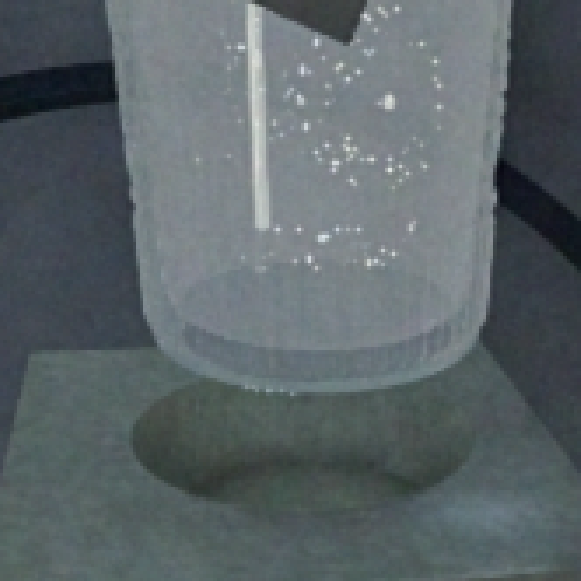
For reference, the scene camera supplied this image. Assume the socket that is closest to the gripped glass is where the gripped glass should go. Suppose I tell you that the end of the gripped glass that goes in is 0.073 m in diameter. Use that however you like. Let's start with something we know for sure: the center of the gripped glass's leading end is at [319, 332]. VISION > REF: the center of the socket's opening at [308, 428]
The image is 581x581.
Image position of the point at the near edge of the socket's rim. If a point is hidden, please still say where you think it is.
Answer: [306, 510]

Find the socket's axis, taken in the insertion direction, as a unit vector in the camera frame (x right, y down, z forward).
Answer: [-0.07, 0.92, 0.38]

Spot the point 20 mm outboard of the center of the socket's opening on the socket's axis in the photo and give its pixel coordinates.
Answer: [308, 343]

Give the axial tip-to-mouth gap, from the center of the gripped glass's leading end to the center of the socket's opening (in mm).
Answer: 20.9 mm

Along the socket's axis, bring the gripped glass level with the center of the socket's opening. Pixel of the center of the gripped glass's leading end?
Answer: [319, 420]

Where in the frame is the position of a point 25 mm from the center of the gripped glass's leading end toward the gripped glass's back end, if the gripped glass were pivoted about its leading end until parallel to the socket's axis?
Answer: [320, 219]

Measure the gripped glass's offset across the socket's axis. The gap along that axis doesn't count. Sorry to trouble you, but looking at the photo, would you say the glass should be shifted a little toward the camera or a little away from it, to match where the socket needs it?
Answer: toward

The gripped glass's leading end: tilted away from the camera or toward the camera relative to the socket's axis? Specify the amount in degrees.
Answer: away, 1°

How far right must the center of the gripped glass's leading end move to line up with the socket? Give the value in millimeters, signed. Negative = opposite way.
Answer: -2.4

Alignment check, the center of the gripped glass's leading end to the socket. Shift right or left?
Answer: left
